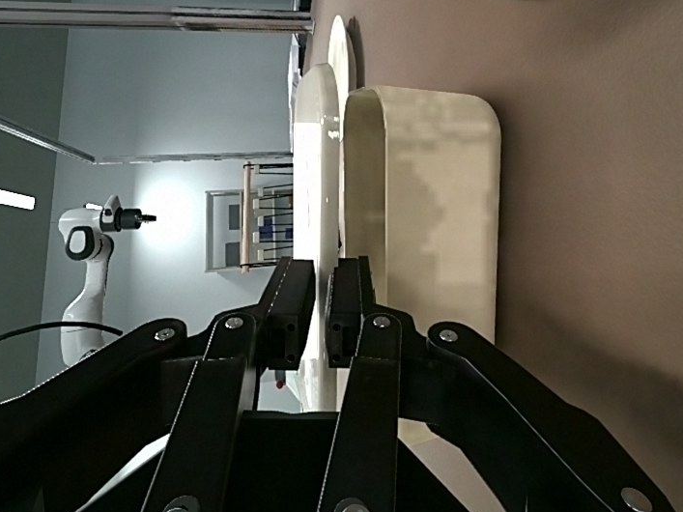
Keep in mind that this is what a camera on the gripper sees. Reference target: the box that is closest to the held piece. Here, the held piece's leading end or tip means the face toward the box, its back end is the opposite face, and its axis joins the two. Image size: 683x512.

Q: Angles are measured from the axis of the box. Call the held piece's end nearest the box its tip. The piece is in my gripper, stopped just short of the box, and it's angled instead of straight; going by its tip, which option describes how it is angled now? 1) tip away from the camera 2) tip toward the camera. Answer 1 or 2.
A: 1
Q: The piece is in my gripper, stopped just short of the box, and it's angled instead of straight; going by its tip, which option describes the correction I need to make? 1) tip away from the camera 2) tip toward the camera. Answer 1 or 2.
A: 2
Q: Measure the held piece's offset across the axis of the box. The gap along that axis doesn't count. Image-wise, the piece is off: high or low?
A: High
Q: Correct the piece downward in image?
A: Yes
